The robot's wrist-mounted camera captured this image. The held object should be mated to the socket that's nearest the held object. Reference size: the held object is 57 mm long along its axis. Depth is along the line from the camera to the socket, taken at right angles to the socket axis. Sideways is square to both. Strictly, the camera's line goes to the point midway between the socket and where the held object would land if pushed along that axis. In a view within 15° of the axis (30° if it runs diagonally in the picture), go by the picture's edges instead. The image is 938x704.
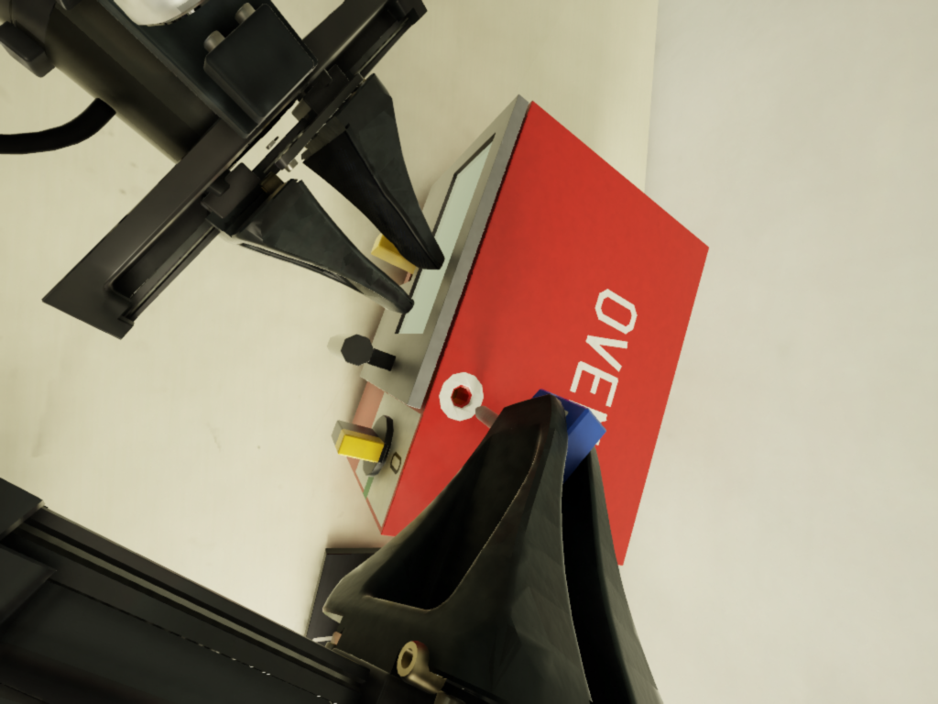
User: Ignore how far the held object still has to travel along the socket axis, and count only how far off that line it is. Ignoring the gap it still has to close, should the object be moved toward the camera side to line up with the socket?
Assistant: Yes

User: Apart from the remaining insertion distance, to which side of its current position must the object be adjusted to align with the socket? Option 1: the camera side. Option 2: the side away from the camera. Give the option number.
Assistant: 1

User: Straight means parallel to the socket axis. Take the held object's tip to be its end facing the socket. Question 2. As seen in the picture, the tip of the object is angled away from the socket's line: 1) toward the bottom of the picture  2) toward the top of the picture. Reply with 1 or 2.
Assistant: 2

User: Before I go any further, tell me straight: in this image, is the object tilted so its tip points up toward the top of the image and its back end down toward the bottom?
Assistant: Yes

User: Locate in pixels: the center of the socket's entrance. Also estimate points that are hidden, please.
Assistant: (462, 396)

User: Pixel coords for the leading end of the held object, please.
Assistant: (477, 409)

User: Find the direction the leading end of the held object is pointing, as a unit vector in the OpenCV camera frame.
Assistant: [-0.37, -0.14, 0.92]

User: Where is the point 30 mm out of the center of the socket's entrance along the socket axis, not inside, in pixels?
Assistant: (498, 409)

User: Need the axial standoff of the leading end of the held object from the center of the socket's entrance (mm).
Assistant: 3.1

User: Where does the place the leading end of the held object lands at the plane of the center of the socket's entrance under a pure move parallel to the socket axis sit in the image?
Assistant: (474, 408)
